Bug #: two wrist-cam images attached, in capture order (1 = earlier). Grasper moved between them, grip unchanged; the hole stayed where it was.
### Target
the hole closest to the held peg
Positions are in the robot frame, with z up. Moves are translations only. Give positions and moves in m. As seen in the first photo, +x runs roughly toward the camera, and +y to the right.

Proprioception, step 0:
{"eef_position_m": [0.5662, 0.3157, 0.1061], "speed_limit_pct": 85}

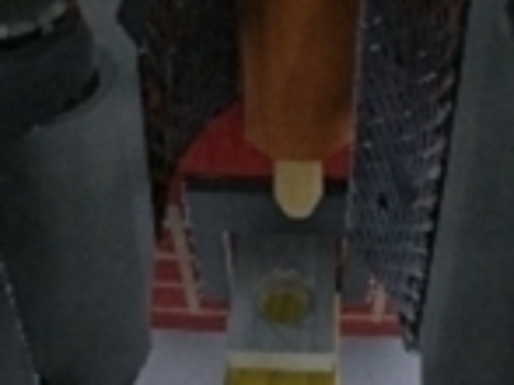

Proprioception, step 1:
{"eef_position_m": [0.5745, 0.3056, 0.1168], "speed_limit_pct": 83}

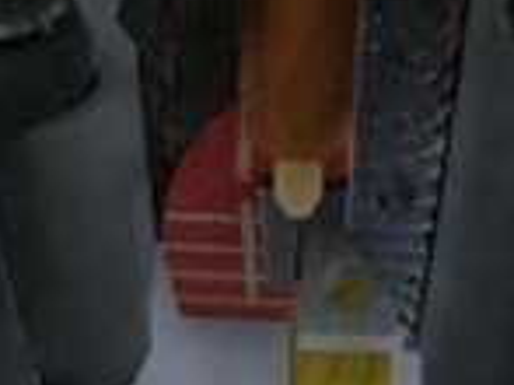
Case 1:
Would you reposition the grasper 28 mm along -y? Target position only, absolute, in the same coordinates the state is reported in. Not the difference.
[0.5745, 0.2776, 0.1168]
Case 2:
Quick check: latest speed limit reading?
83%
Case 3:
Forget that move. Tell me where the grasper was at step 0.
[0.5662, 0.3157, 0.1061]
